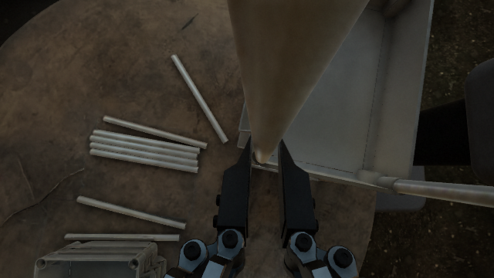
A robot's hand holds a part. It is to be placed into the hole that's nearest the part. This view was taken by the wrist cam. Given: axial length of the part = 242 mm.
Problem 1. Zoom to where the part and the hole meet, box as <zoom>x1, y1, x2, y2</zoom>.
<zoom>190, 120, 290, 220</zoom>
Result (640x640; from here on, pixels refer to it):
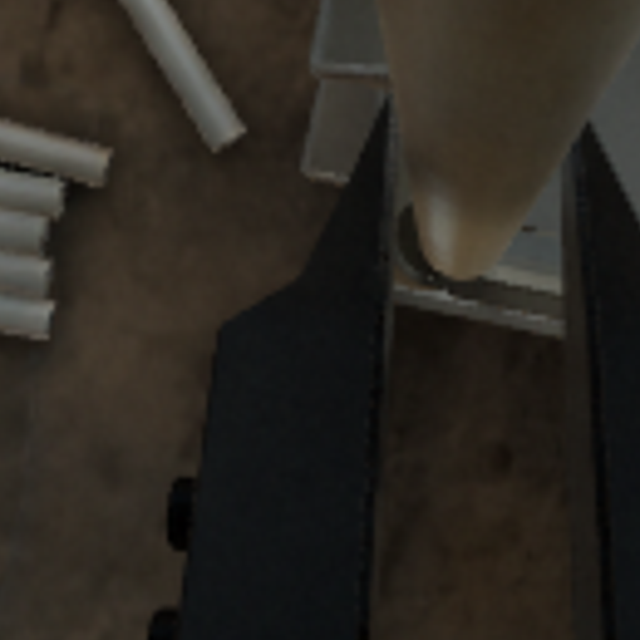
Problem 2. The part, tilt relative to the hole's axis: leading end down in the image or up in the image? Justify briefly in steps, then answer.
Leading end at (463, 235)
50 mm back along its center line: (468, 206)
If it were straight, that would be at (504, 219)
The difference has a component of 13.2 px up in the image
At about 7.66 px/mm, that's 13.2 / 7.66 = 1.7 mm
Its rear end leans asin(1.7 / 50) = 2° that way, so its leading end points down in the image
Answer: down
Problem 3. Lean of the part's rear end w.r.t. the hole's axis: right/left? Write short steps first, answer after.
Leading end at (463, 235)
50 mm back along its center line: (468, 206)
If it were straight, that would be at (504, 219)
The difference has a component of 35.9 px left
At about 7.63 px/mm, that's 35.9 / 7.63 = 4.7 mm
Its rear end leans asin(4.7 / 50) = 5° that way, so its leading end points right
Answer: left
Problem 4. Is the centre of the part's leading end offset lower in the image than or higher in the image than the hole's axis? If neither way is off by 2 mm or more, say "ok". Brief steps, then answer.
Leading end at (463, 235), hole at (441, 233)
Gap along the axis ≈ 2.0 mm
Pushed straight in, it lands at (462, 235)
Its miss has a component of 2.4 px down in the image
Scale that way ≈ 6.15 px/mm
Offset = 2.4 / 6.15 = 0.4 mm
Answer: ok
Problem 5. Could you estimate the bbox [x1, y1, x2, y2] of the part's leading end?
[419, 191, 507, 279]
